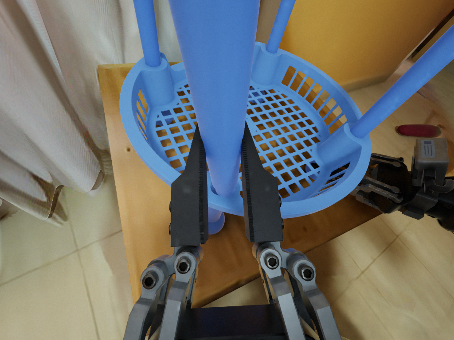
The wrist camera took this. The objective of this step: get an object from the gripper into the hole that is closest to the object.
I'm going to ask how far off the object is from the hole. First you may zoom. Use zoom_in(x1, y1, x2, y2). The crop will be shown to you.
zoom_in(180, 120, 280, 220)
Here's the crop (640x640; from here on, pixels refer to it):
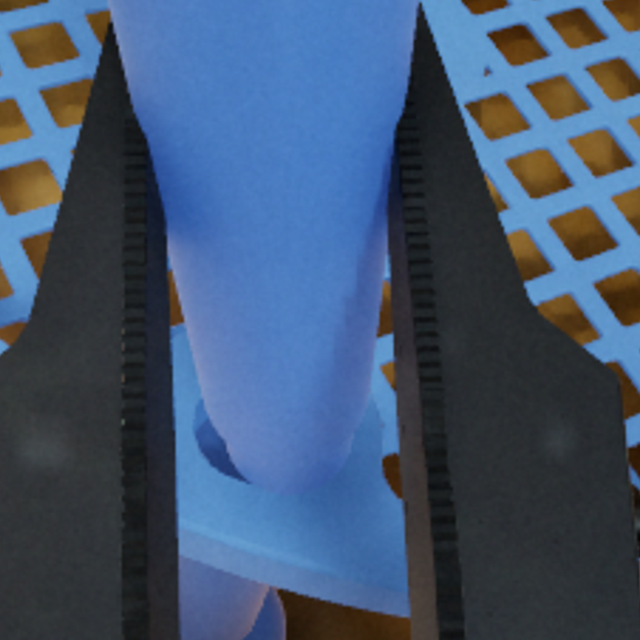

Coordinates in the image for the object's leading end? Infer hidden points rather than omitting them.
(289, 435)

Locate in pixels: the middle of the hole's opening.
(256, 425)

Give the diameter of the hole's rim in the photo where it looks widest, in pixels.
125 px

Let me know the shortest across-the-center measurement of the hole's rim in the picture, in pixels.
110 px

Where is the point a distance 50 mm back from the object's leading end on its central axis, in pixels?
(280, 285)

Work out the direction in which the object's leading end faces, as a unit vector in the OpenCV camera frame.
[0.01, 0.40, 0.92]

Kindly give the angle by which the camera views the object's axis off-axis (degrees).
18 deg

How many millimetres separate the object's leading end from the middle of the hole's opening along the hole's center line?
8.6 mm

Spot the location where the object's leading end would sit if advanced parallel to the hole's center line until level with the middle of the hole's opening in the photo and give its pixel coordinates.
(280, 461)

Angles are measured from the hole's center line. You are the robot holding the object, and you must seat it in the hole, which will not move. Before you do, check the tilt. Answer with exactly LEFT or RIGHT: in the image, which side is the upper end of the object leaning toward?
LEFT

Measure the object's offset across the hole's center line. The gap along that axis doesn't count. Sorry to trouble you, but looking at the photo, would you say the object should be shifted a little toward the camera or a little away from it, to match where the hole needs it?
away

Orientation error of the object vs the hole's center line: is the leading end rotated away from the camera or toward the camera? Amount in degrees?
Away, 11 deg
